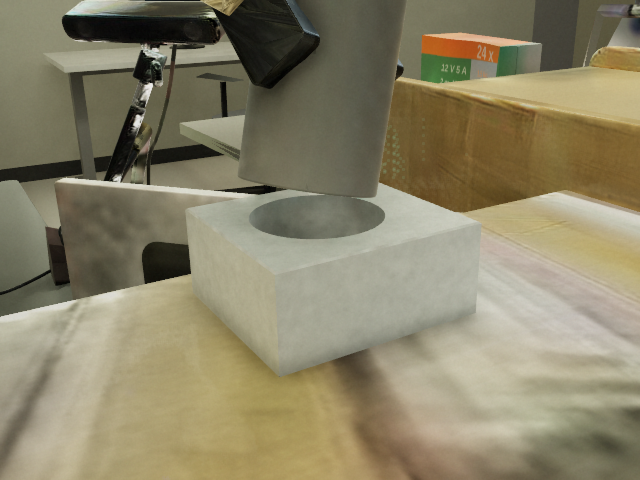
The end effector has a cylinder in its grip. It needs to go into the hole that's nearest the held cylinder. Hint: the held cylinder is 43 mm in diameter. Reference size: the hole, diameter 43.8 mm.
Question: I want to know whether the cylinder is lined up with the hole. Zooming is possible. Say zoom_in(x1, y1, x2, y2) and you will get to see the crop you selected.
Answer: zoom_in(110, 0, 470, 360)
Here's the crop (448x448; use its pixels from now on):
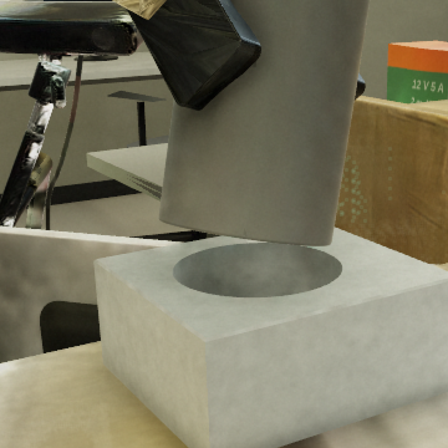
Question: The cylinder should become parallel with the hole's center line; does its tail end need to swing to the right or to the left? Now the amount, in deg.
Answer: Left, 10°
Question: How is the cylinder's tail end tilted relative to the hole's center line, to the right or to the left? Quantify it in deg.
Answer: Right, 10°
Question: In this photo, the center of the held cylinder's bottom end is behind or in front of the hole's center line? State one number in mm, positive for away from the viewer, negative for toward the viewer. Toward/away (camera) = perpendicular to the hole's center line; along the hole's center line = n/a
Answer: -6.2
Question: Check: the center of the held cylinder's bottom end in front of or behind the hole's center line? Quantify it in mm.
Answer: In front, 6.2 mm
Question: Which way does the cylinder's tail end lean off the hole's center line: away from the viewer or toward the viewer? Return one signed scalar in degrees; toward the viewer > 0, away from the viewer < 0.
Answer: -12
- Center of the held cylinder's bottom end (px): (245, 232)
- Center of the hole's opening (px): (257, 267)
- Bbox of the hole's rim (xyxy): [172, 242, 341, 297]
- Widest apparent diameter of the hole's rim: 169 px
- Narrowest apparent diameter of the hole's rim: 55 px
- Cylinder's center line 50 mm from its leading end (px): (274, 24)
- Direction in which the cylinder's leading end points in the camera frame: [-0.15, 0.98, 0.15]
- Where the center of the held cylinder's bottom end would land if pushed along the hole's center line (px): (246, 275)
